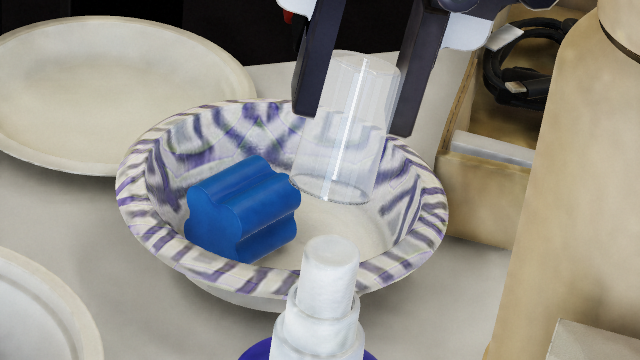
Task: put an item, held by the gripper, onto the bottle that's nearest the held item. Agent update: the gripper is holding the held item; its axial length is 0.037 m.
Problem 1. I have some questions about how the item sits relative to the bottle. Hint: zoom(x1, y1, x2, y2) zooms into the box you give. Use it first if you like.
zoom(120, 0, 450, 330)
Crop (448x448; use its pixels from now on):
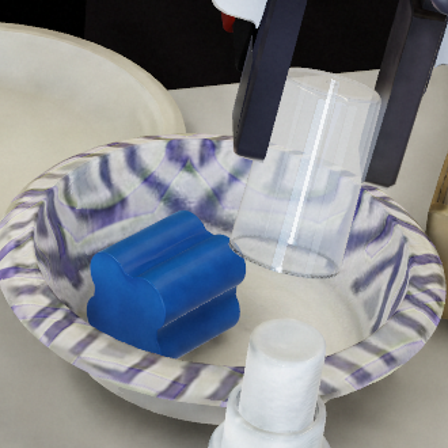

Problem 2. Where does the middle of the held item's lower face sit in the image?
x=284, y=257

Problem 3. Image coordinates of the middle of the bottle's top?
x=288, y=339

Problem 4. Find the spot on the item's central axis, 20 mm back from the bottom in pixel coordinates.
x=309, y=163

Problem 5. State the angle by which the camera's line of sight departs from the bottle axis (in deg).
53

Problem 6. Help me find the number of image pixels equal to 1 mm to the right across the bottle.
4.8

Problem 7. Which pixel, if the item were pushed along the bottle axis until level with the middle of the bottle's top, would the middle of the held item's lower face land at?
x=272, y=348

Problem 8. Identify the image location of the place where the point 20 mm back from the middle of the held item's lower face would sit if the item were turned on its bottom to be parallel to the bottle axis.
x=295, y=174

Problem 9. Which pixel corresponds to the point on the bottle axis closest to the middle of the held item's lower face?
x=301, y=249

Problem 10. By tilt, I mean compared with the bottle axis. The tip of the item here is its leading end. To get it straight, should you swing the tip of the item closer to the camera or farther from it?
farther

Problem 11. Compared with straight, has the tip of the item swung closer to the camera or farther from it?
closer

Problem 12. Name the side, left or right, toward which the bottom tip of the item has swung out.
left

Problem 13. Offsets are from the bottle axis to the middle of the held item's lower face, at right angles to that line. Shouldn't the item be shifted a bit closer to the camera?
No
